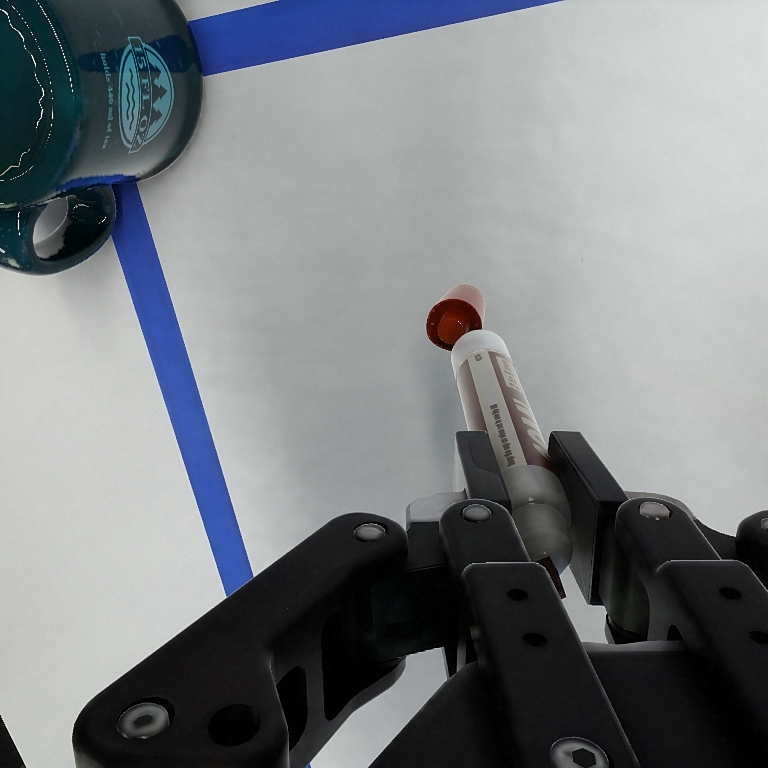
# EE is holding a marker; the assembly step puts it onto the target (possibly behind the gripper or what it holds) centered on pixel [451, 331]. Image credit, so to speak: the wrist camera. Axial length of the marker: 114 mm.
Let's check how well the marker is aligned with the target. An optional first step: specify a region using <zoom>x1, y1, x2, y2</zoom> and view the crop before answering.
<zoom>410, 320, 550, 460</zoom>
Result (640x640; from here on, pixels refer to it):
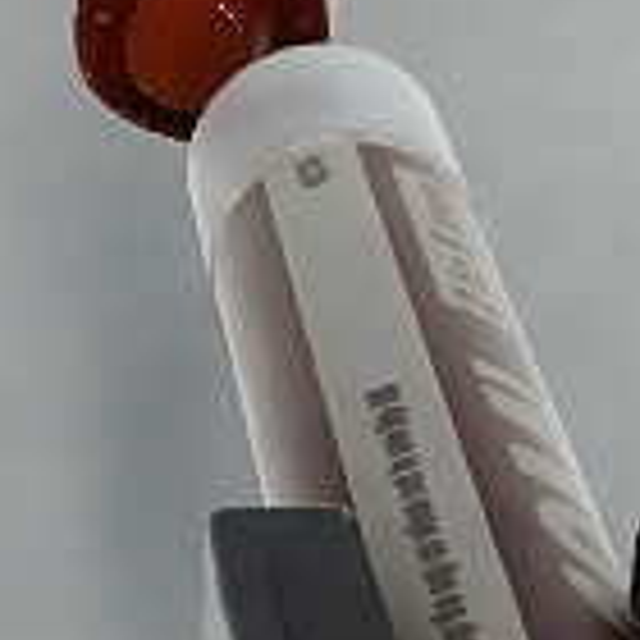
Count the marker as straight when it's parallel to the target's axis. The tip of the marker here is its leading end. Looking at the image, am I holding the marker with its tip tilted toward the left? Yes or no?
Yes
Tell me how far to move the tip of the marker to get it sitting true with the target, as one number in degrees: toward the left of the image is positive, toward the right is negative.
-14°
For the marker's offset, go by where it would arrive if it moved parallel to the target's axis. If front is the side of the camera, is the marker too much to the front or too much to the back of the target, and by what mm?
Too much to the back, 2.6 mm.
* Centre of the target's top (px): (188, 52)
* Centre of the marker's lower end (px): (315, 162)
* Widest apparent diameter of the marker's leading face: 259 px
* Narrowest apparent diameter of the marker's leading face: 233 px
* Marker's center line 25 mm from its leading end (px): (364, 316)
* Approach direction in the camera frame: [0.25, -0.40, 0.88]
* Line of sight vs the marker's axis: 24°
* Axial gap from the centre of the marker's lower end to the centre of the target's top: 3.4 mm
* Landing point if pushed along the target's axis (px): (322, 144)
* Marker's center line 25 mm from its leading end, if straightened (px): (262, 309)
